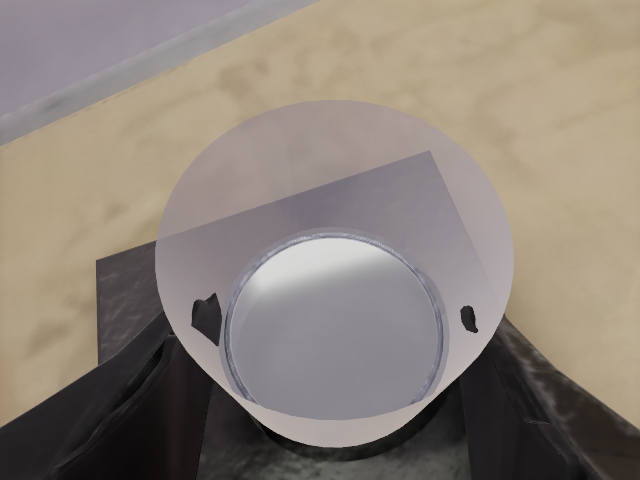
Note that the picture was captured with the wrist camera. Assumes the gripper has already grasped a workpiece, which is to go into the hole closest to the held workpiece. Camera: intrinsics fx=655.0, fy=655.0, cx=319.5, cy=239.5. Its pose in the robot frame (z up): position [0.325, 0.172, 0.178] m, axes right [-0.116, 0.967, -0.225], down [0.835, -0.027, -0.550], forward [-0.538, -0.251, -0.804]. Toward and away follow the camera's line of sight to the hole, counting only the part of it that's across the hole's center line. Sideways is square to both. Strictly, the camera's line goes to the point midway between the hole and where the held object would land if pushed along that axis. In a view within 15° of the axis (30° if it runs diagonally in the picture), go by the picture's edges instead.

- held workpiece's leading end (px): (333,330)
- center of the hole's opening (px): (343,345)
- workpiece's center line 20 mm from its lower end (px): (333,297)
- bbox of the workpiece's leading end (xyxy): [218, 229, 447, 448]
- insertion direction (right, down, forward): [0.22, 0.55, 0.80]
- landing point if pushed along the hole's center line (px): (342,348)

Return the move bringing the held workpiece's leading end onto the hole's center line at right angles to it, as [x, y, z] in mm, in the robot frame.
[-0.7, 0.3, 0.0]

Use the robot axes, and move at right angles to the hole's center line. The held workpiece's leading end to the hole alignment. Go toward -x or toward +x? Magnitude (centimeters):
0.07 cm -x

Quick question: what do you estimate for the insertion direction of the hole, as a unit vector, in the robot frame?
[0.00, 0.00, -1.00]

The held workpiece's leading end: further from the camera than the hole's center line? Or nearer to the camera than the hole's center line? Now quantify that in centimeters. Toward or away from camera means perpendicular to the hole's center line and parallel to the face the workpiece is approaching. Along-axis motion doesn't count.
0.05 cm nearer

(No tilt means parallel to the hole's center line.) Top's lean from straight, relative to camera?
10.9° toward the camera.

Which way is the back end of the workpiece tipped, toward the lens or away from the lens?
Toward the lens

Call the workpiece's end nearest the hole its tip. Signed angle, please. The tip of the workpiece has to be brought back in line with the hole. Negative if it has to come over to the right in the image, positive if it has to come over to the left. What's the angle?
-8.4°

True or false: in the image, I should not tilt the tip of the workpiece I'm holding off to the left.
True
